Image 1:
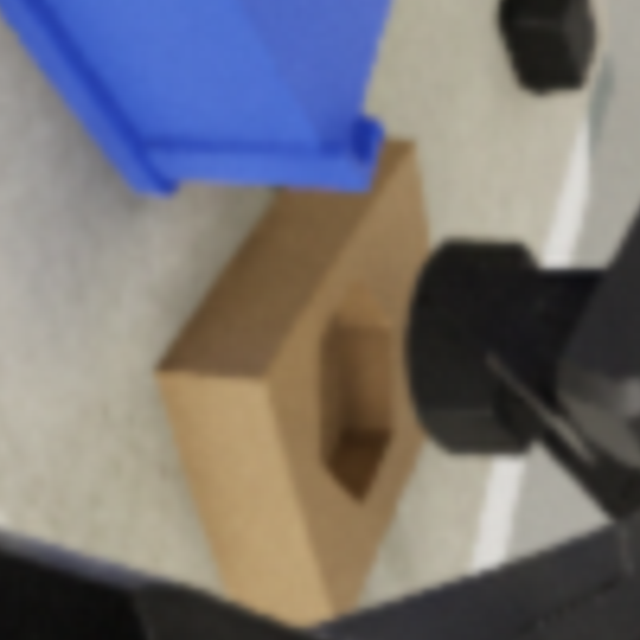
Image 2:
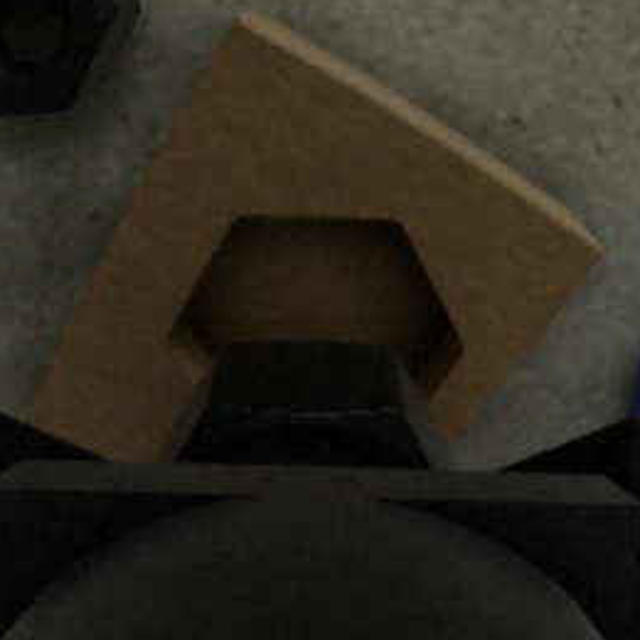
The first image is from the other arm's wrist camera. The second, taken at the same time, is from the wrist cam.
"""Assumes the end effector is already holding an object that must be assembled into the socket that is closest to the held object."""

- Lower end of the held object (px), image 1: (436, 346)
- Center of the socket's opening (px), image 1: (357, 390)
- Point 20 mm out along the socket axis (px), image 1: (419, 396)
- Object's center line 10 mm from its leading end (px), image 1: (467, 348)
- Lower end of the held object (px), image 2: (305, 460)
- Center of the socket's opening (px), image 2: (314, 344)
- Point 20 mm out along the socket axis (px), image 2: (309, 385)
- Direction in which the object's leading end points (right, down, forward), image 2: [-0.02, -0.58, 0.82]
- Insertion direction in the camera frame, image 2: [0.01, -0.56, 0.83]
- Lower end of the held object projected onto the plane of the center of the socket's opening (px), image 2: (310, 408)
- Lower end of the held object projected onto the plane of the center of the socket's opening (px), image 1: (368, 341)

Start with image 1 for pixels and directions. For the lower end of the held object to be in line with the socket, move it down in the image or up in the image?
Down

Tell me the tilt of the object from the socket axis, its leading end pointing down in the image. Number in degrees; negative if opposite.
2

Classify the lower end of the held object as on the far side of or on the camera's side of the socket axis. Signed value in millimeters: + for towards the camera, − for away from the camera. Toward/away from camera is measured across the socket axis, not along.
-6.6

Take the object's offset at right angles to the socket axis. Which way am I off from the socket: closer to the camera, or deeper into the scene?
Deeper into the scene.
